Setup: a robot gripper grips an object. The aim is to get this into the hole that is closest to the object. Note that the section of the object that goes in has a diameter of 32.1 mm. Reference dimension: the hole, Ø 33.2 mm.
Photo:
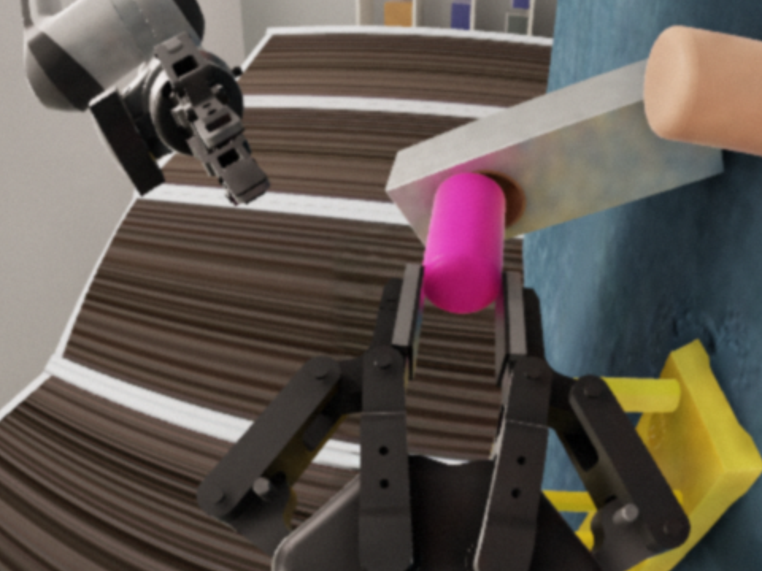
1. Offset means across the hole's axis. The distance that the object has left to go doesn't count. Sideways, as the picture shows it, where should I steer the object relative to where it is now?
Further right
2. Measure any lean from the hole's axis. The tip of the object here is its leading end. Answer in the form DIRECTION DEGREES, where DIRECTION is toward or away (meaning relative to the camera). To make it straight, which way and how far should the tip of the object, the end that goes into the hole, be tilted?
toward 4
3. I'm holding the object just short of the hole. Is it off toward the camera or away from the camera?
It's off toward the camera.
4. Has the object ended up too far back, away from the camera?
No
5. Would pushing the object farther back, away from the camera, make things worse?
No
